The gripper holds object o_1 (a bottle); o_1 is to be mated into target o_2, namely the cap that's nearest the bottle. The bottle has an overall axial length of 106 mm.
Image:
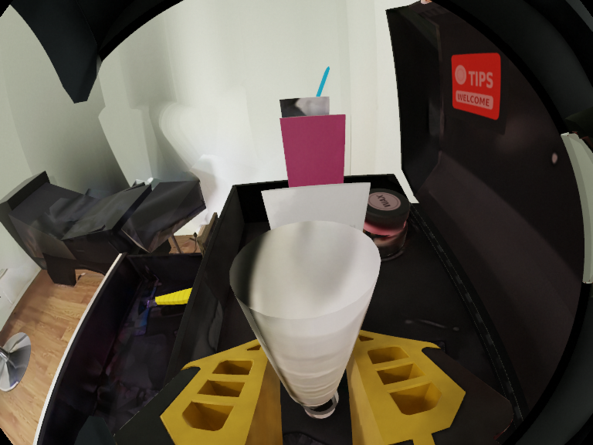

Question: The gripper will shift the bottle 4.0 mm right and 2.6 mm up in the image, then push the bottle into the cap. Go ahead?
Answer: Yes. It's already straight, so go ahead.
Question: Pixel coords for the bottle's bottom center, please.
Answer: (312,394)
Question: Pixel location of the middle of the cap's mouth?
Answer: (319,397)
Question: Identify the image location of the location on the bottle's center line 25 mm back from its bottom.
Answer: (311,382)
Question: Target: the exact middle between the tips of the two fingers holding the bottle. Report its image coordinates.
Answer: (310,340)
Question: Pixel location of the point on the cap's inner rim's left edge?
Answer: (304,398)
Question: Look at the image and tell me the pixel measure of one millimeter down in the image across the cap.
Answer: 1.5
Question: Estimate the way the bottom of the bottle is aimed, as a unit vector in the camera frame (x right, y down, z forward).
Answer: [0.06, 0.81, 0.58]
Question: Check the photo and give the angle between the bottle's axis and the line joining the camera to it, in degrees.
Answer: 15
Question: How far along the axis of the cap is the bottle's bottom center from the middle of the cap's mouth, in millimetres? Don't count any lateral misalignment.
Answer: Unclear when looking along the axis: roughly 5 to 23 mm. A side view would help.
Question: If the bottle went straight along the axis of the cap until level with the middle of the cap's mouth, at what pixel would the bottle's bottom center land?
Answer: (313,402)
